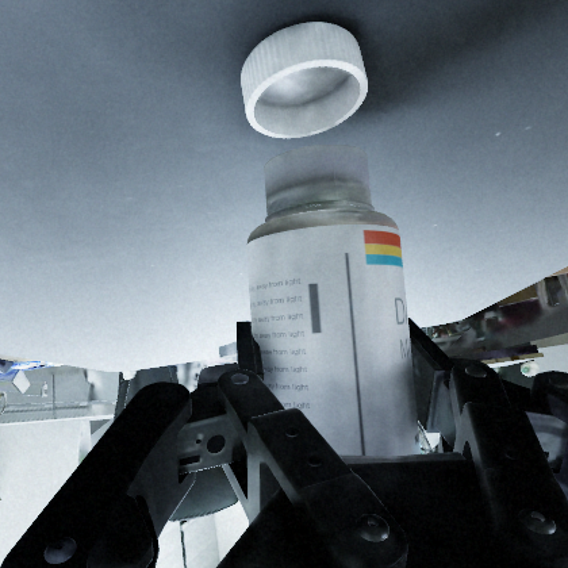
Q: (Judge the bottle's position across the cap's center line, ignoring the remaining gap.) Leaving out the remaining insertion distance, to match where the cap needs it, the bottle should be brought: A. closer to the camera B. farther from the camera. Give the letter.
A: A

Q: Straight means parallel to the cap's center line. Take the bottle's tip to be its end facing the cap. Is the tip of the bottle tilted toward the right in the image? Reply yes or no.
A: yes

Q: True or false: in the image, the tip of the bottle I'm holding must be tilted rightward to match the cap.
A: False

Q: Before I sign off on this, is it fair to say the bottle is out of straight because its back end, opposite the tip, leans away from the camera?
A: Yes

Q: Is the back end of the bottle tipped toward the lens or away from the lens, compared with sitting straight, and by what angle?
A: Away from the lens, 8°
